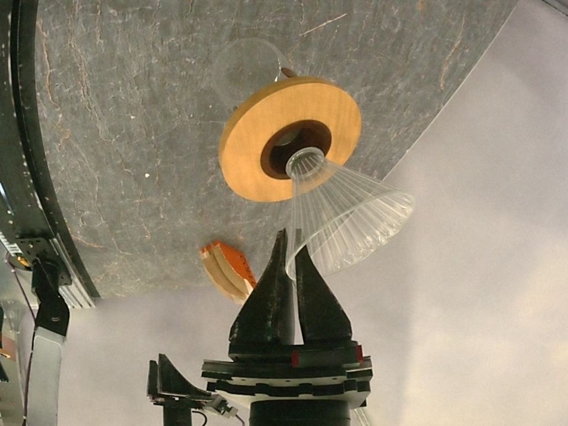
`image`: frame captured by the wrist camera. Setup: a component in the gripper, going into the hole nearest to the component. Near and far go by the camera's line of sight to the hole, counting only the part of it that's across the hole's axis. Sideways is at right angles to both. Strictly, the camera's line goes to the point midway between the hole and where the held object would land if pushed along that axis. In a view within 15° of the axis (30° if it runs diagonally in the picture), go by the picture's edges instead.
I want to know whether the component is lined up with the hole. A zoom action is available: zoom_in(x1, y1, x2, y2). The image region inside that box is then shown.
zoom_in(220, 100, 430, 310)
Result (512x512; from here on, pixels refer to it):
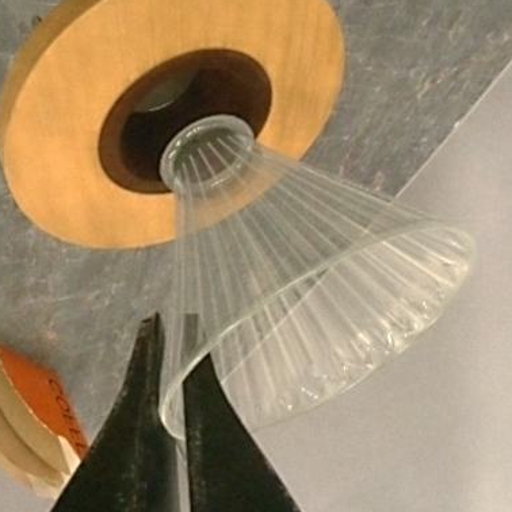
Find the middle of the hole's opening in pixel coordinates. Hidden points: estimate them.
(189, 128)
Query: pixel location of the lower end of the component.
(206, 154)
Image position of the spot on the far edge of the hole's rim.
(212, 163)
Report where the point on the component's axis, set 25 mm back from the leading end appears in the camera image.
(240, 206)
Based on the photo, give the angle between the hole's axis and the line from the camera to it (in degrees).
50
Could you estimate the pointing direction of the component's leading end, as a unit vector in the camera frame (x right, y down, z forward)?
[-0.37, -0.76, 0.54]
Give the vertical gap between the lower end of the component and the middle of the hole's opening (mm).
4.3
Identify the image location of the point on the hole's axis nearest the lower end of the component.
(194, 136)
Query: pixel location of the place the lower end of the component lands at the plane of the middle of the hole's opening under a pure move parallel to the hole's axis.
(200, 145)
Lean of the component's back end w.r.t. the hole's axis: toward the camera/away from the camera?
toward
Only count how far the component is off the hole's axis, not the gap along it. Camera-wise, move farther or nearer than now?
Nearer
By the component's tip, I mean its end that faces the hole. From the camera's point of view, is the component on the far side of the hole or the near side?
The far side
